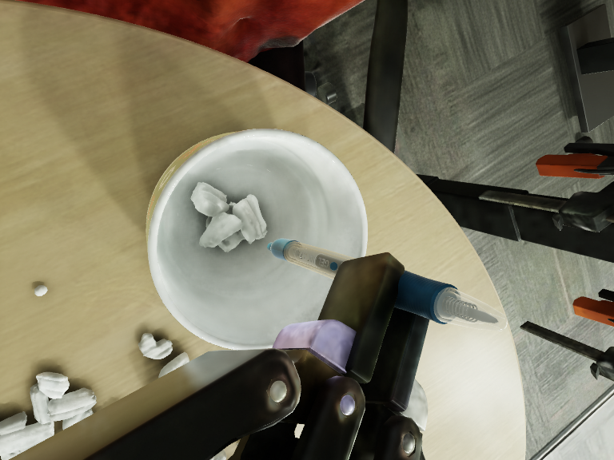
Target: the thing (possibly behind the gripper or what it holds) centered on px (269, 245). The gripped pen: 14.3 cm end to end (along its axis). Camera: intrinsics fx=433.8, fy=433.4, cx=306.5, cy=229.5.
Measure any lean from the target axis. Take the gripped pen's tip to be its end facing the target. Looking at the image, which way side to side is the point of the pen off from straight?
Left
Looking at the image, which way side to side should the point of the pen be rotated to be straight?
Right
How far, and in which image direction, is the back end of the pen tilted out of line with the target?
4° to the right
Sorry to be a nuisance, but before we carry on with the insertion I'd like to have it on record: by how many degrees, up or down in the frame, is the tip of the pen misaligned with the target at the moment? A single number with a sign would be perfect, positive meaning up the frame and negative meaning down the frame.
-6°
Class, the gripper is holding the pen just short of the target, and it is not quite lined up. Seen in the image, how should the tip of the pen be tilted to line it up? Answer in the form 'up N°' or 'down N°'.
up 6°
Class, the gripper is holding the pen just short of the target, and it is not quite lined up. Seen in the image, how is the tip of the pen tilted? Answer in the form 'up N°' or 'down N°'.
down 6°
